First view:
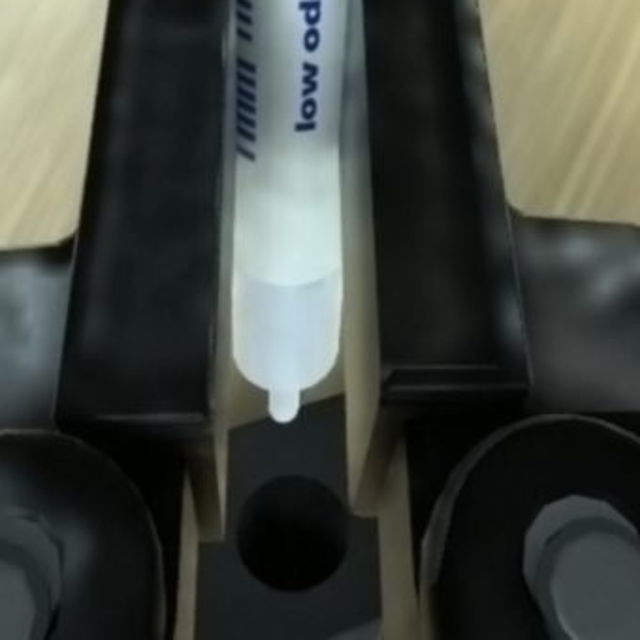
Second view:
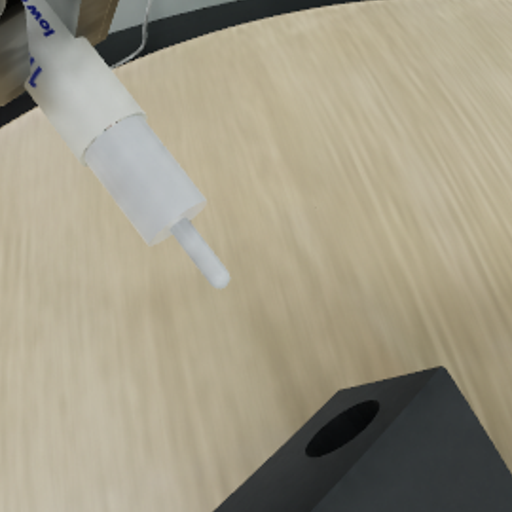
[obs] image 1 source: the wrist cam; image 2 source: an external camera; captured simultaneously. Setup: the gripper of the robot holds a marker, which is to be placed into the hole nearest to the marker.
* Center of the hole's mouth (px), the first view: [292, 530]
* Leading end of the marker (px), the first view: [283, 415]
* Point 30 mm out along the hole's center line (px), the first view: [303, 363]
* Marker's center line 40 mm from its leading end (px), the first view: [293, 97]
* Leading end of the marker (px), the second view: [225, 286]
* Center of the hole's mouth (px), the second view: [342, 428]
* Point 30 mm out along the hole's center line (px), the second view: [214, 254]
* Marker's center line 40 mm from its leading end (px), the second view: [56, 63]
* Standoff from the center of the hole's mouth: 26 mm
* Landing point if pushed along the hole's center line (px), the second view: [337, 439]
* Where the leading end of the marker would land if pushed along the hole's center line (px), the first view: [276, 554]

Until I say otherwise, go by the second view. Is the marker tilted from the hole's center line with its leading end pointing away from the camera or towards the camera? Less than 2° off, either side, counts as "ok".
ok

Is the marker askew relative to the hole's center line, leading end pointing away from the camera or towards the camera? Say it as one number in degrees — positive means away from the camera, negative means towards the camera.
-1.1

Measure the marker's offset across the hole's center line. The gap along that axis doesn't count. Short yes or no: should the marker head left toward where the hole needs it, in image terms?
No

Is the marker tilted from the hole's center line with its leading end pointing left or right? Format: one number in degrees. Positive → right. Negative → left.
0.8

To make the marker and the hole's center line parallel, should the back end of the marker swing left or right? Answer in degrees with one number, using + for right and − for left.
0.8

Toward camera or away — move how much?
3 mm away from the camera.

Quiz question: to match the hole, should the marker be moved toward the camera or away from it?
Away from it

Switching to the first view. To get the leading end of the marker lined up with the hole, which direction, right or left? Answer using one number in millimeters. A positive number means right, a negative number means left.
2

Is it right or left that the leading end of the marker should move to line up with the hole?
Right
